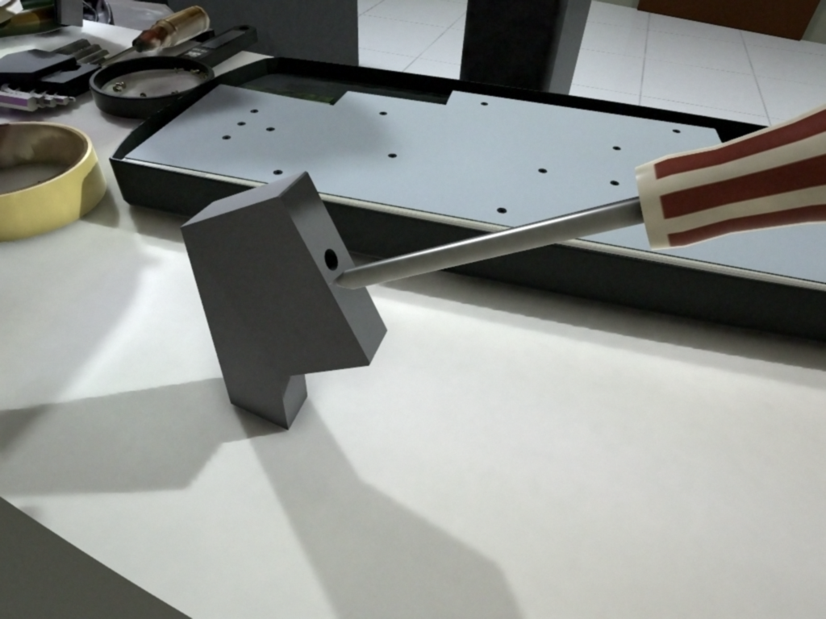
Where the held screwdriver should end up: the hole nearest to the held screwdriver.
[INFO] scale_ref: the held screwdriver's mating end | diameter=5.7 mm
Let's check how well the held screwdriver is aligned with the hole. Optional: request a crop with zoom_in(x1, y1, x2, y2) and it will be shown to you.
zoom_in(270, 200, 440, 370)
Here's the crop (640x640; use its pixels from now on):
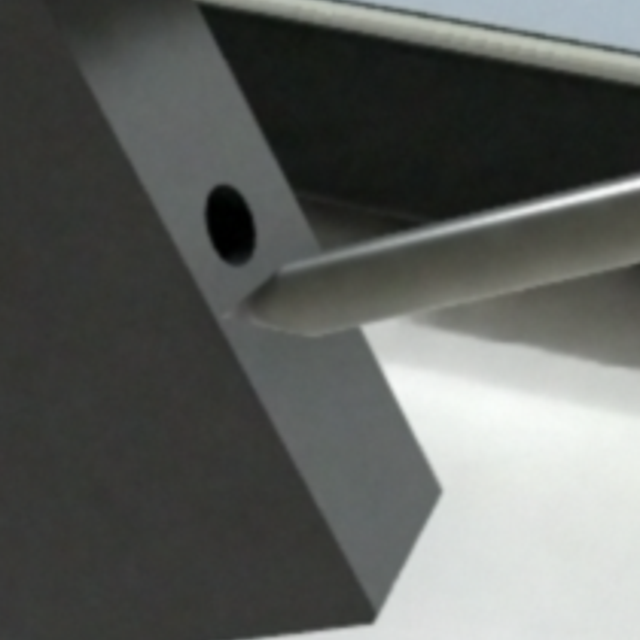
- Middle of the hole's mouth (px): x=230, y=225
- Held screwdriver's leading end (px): x=222, y=316
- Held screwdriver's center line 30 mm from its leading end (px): x=598, y=228
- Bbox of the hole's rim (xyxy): [205, 184, 255, 266]
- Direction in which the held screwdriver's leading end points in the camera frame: [-0.87, 0.17, 0.46]
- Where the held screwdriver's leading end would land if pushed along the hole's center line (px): x=199, y=321

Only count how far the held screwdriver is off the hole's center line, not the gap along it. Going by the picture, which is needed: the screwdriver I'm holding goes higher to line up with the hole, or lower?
higher

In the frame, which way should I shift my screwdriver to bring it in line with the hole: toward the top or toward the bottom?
top

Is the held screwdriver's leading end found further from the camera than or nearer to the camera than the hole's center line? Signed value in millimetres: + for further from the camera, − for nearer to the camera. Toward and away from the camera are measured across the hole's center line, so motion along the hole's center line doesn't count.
-6.9

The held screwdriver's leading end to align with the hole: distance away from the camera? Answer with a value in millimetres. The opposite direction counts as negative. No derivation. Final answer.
6.9
